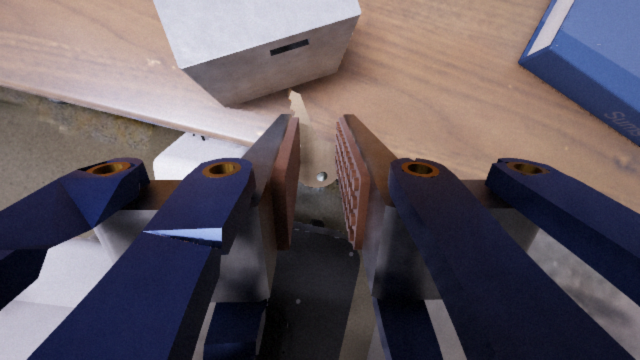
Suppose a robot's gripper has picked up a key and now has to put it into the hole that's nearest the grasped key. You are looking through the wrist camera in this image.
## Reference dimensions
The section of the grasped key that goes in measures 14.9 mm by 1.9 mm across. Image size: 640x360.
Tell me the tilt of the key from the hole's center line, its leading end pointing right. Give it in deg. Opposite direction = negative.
0
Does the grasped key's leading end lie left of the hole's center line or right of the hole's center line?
Left
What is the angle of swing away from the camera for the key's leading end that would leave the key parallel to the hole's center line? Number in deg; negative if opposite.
-10
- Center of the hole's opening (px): (290, 47)
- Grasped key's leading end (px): (292, 91)
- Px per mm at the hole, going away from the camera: 1.1
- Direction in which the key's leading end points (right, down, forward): [-0.32, -0.94, 0.09]
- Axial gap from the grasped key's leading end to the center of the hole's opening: 18.2 mm
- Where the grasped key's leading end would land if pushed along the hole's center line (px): (278, 51)
